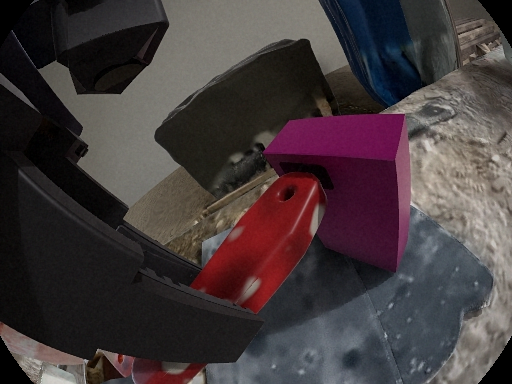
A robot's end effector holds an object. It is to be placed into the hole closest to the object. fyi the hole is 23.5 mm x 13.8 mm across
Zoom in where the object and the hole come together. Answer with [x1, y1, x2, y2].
[180, 110, 390, 320]
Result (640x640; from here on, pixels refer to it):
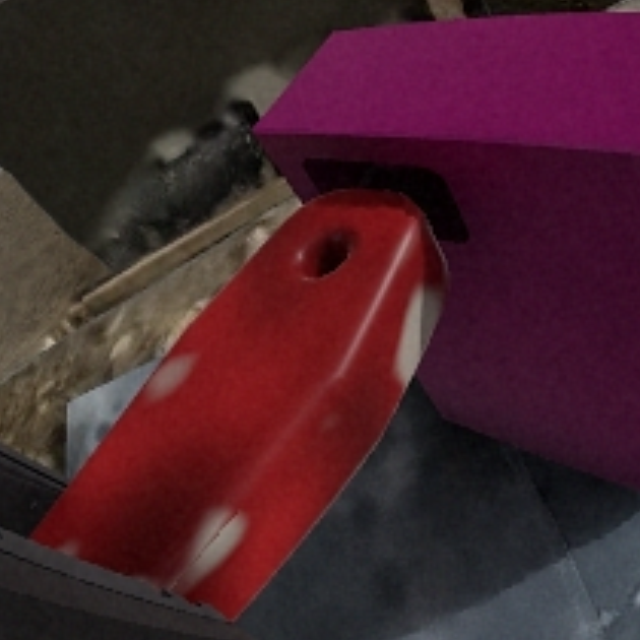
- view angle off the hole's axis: 60°
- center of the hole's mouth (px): x=382, y=199
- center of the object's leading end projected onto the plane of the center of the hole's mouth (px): x=399, y=204
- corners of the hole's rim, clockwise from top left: x=295, y=157, x=440, y=168, x=474, y=245, x=338, y=222
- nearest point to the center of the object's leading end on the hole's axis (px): x=374, y=211
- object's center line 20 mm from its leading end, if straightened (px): x=309, y=343
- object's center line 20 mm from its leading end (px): x=306, y=338
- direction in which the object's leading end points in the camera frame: [0.59, -0.72, 0.36]
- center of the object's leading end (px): x=391, y=217
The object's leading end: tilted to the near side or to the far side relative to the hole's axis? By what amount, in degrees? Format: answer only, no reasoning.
3° to the far side
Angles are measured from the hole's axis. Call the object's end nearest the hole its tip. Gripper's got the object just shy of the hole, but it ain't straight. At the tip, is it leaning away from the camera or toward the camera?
Away
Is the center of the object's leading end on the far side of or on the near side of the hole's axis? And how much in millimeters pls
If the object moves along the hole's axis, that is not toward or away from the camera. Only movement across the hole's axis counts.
1.3 mm to the near side
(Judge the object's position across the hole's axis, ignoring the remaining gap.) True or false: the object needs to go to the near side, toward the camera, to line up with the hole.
False
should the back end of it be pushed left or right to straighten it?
right
